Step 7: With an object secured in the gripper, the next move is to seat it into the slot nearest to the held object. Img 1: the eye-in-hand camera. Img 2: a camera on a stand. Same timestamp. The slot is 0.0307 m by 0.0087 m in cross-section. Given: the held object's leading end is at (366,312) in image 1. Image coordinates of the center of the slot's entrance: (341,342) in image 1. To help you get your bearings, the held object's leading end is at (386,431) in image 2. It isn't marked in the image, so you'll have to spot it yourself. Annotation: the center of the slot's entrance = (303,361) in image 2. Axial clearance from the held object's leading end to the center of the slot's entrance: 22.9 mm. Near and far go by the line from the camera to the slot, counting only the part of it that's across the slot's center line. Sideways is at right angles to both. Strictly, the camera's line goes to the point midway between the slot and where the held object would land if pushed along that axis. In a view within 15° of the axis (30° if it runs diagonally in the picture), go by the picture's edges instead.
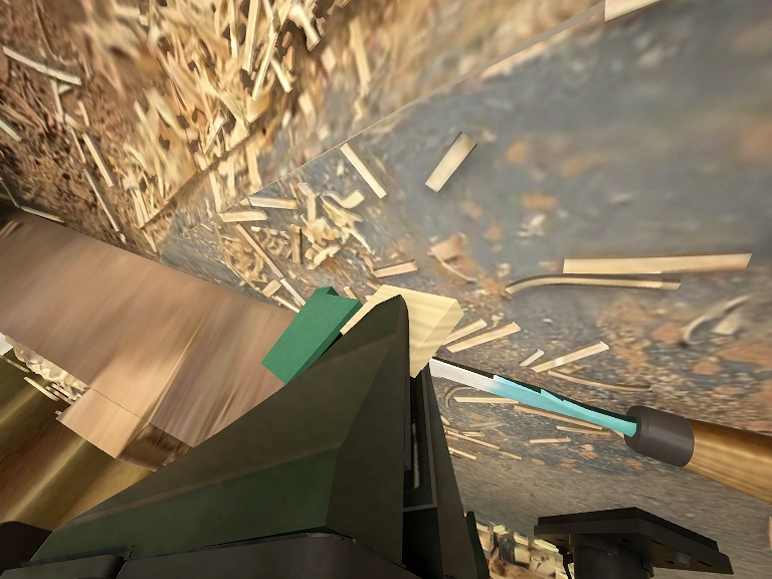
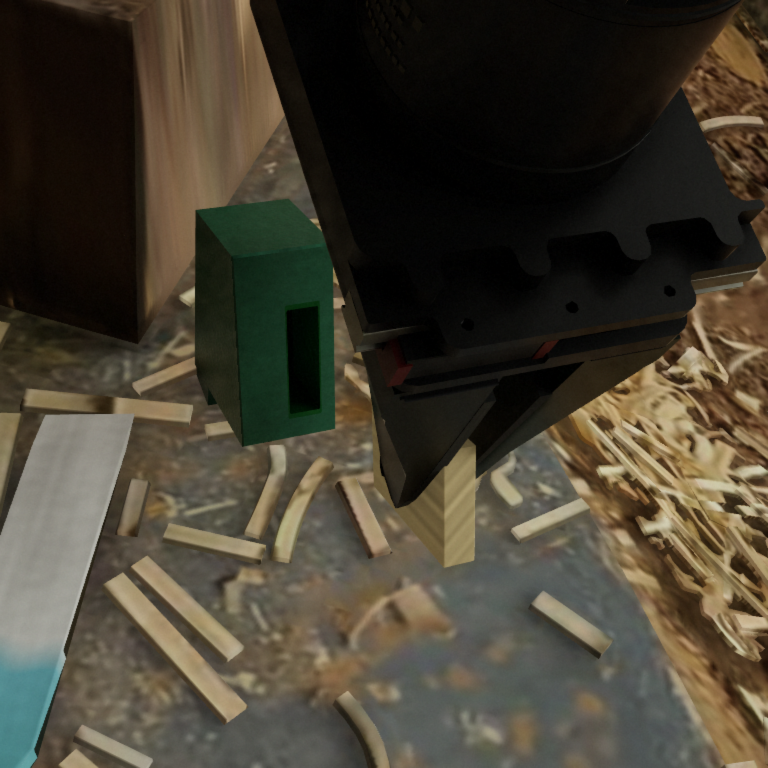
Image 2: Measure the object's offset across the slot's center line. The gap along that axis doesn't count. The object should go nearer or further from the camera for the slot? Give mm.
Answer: Nearer, 18.3 mm.

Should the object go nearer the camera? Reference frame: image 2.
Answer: Yes

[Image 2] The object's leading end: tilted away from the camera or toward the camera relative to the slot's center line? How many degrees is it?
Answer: 4.2° away

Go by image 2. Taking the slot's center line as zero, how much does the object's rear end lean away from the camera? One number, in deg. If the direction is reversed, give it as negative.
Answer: -4.2

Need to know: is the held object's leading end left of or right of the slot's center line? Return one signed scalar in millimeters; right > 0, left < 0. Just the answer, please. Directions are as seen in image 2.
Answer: 5.5
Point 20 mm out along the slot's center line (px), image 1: (363,351)
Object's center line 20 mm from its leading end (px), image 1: (393,322)
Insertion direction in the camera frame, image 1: [-0.65, -0.07, 0.76]
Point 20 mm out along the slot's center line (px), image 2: (329,394)
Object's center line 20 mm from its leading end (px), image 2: (417,464)
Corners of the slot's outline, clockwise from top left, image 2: (286,310), (318,305), (320,408), (289,414)
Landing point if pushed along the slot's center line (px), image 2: (354,393)
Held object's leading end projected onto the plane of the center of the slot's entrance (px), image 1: (340,306)

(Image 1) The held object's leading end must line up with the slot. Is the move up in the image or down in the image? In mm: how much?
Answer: 17.6 mm down
